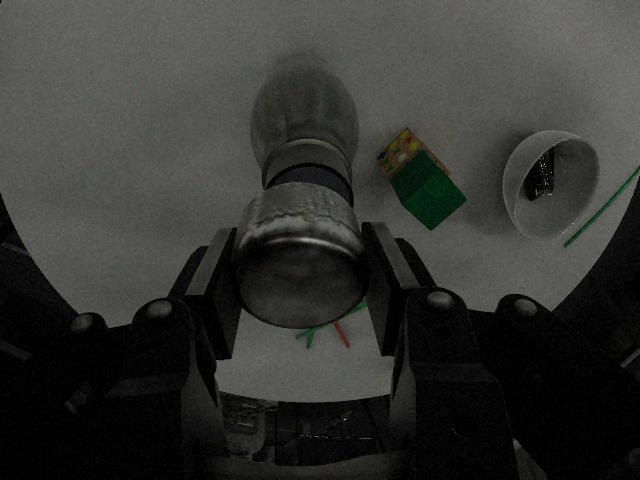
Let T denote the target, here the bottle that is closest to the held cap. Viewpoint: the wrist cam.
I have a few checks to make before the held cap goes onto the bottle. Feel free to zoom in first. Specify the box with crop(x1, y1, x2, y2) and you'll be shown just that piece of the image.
crop(210, 110, 440, 340)
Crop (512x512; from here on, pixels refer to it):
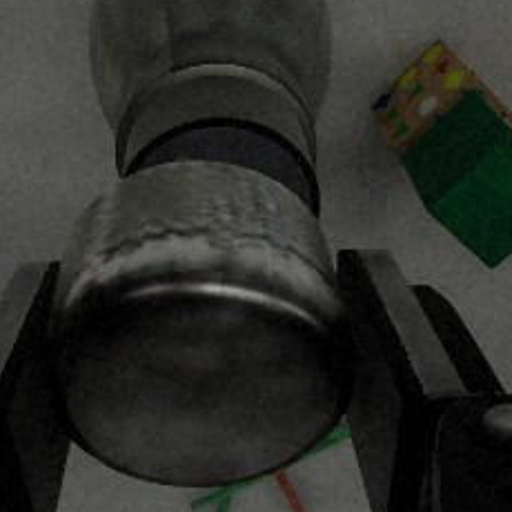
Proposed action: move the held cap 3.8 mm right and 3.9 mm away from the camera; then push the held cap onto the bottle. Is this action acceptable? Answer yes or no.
No. That move goes the wrong way. Shift the held cap 3.8 mm right and 3.9 mm toward the camera. Then guide it straight on.
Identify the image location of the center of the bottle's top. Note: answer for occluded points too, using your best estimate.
(219, 210)
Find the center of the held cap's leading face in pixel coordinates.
(196, 272)
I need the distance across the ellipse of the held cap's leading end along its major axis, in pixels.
263 px
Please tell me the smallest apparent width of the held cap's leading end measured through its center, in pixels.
210 px
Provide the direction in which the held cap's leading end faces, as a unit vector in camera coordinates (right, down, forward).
[-0.07, -0.63, 0.77]
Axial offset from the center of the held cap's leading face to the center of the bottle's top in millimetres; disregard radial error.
10.8 mm
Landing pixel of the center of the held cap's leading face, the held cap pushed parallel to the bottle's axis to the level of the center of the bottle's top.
(196, 232)
